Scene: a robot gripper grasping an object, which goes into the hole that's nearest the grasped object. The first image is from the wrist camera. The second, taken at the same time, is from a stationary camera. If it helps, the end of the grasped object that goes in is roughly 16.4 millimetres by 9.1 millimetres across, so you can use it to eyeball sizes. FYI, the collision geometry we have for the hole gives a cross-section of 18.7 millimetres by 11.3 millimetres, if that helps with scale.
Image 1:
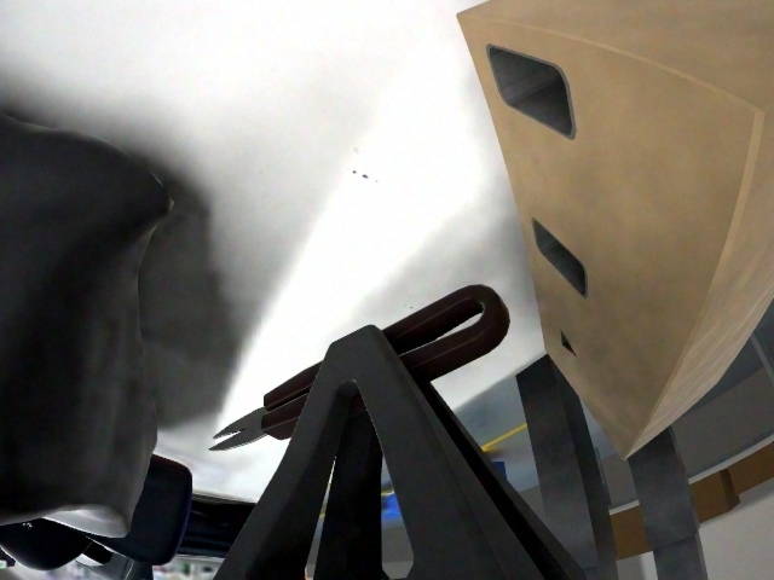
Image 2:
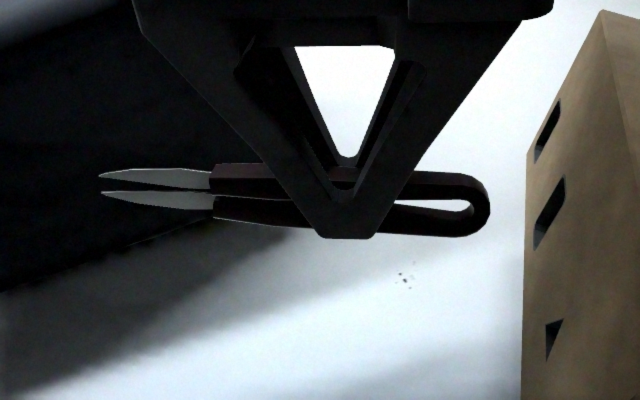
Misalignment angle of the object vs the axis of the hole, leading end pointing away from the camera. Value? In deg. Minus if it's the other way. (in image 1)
-14

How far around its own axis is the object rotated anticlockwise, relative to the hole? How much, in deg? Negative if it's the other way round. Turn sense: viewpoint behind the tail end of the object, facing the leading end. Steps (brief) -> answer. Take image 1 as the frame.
Across its leading end, its midline runs from x=498, y=290 to x=510, y=317
Matched to the hole, that would run from x=497, y=288 to x=511, y=318
So it's rolled about 7° anticlockwise
So: 7

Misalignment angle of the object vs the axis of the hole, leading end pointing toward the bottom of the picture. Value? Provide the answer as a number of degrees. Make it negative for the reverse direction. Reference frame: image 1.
3

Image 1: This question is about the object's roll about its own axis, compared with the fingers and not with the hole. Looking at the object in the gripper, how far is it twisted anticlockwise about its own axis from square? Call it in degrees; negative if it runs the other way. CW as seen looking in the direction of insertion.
6

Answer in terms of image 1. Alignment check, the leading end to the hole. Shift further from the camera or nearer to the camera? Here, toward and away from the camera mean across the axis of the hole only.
nearer
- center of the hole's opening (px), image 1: x=559, y=257
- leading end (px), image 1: x=504, y=303
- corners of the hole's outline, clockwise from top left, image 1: x=532, y=217, x=584, y=267, x=585, y=298, x=538, y=249
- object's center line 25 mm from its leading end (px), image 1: x=411, y=351
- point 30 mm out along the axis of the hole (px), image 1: x=445, y=328
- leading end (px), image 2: x=489, y=207
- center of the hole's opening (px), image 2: x=548, y=213
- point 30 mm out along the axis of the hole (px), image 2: x=438, y=178
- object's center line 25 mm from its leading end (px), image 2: x=393, y=201
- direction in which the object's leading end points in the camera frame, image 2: [0.99, 0.06, -0.10]
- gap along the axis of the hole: 15.6 mm
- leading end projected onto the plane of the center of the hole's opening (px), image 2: x=547, y=226
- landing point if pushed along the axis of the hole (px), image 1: x=559, y=268
